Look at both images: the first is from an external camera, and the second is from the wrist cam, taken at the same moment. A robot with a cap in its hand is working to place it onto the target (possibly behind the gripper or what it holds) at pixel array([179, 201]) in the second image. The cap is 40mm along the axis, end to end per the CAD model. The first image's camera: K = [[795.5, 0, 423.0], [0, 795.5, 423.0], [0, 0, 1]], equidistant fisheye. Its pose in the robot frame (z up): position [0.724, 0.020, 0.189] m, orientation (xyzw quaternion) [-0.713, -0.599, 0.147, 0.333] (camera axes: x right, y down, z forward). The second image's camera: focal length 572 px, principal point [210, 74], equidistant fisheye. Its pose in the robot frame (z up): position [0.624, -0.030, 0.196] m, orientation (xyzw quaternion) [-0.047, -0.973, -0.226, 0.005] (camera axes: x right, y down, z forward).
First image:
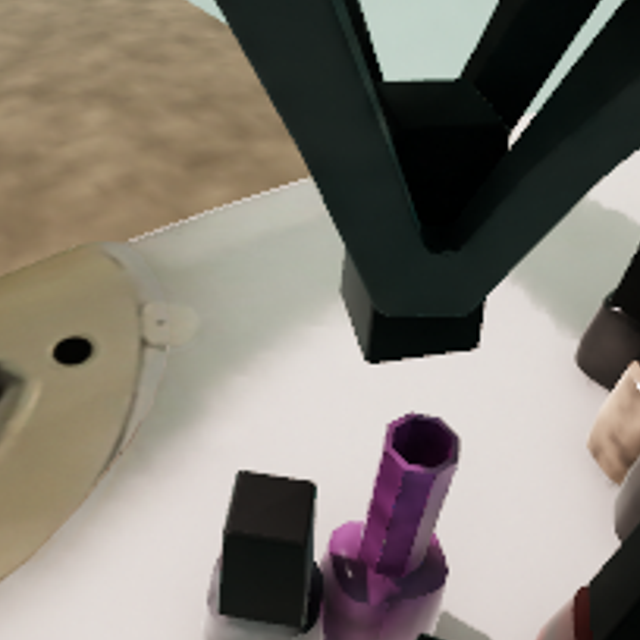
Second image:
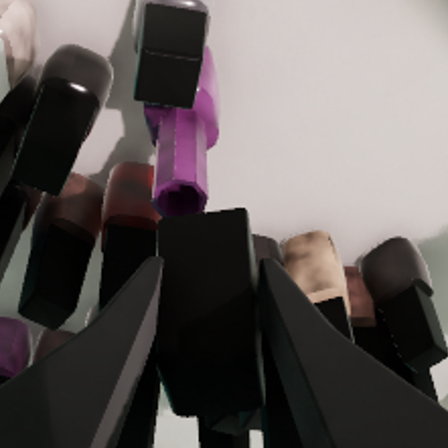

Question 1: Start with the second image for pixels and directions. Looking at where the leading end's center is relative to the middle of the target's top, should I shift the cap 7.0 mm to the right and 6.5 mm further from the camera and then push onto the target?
No. That move goes the wrong way. Tilt the cap's rear end 5° further from the camera, pivoting on its leading end. Shift the cap 7.0 mm to the left and 6.5 mm further from the camera. Then push it straight on.

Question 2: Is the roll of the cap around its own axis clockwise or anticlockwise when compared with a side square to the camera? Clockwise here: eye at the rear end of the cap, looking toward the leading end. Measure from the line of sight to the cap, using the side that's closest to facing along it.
Anticlockwise

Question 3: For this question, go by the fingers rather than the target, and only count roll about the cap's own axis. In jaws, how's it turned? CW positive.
-10°

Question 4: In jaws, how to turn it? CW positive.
+10°
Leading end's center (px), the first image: [407, 316]
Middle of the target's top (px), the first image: [423, 442]
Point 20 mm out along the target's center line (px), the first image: [445, 367]
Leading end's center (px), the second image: [208, 247]
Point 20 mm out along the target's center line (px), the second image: [178, 253]
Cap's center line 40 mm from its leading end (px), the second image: [213, 391]
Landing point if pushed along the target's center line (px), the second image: [206, 181]
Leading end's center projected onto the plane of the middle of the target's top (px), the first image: [384, 414]

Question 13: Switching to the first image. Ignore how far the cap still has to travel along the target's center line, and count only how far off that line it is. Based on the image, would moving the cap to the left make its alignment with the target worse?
Yes

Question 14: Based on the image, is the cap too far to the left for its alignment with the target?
Yes

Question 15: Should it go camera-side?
Yes.

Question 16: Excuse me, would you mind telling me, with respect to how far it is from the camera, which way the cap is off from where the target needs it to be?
Too far from the camera
